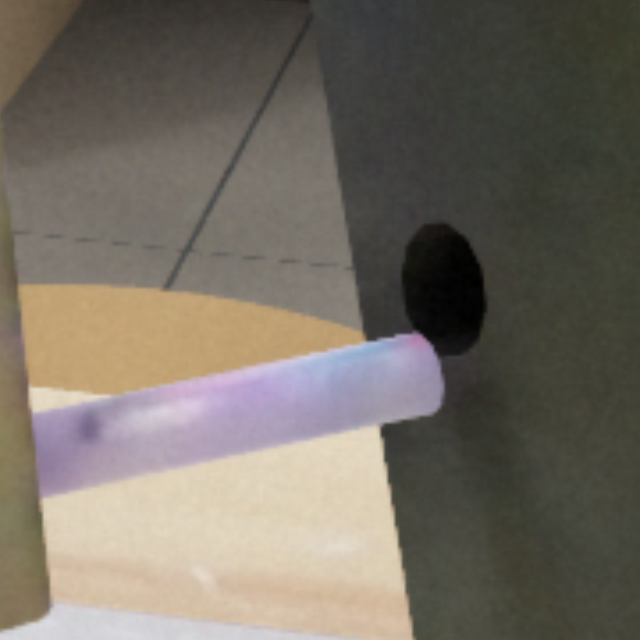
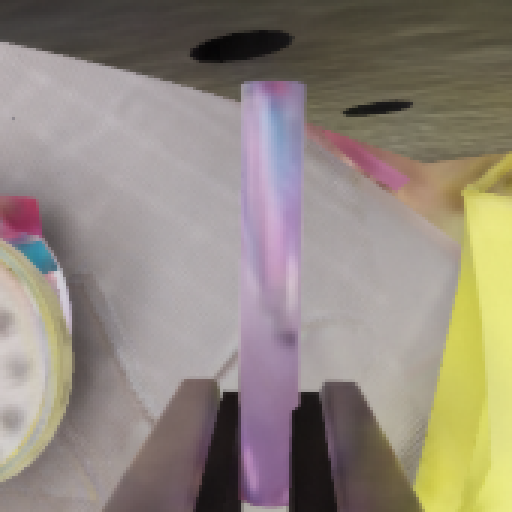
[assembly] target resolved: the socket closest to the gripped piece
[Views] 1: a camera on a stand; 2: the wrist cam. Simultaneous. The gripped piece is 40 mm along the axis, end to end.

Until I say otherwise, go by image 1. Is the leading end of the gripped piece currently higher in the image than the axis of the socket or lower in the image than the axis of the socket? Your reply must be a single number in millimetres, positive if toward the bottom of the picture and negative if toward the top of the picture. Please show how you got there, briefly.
Leading end at [424, 372], socket at [443, 290]
Gap along the axis ≈ 2.8 mm
Pushed straight in, it lands at [459, 365]
Its miss has a component of 76.3 px toward the bottom of the picture
Scale that way ≈ 15.26 px/mm
Offset = 76.3 / 15.26 = 5.0 mm
Final answer: 5.0
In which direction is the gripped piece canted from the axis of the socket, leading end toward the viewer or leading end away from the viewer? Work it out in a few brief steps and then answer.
Leading end at [424, 372]
20 mm back along its center line: [140, 435]
If it were straight, that would be at [162, 429]
The difference has a component of 27.8 px away from the viewer
At about 7.73 px/mm, that's 27.8 / 7.73 = 3.6 mm
Its back end leans asin(3.6 / 20) = 10° that way, so its leading end points toward the viewer
Final answer: Toward
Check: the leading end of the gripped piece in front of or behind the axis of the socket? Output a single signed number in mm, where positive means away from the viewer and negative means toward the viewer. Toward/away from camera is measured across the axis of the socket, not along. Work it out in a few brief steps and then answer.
Image 1: leading end at [424, 372], socket at [443, 290]
Image 2: leading end at [273, 83], socket at [241, 47]
Let g be the gap along the axis, d the offset away from image 1's camera, and s the offset downward in image 1
s ≈ 5.0 mm
In image 1 it looks 2.2 mm out along the axis: 0.83 g + 0.56 d - 0.01 s = 2.2
In image 2 it looks 2.4 mm across the axis (right is positive): -0.88 d + 0.47 s = 2.4
Solving: g = 2.7 mm, d = -0.1 mm
Final answer: -0.1
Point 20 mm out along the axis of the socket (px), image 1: [183, 343]
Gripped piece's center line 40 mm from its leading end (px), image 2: [267, 493]
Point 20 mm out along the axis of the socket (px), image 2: [273, 264]
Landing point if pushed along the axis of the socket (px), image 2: [269, 55]
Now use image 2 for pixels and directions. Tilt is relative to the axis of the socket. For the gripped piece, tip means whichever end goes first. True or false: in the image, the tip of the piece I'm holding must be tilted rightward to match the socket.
False
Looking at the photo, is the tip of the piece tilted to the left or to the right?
To the right.
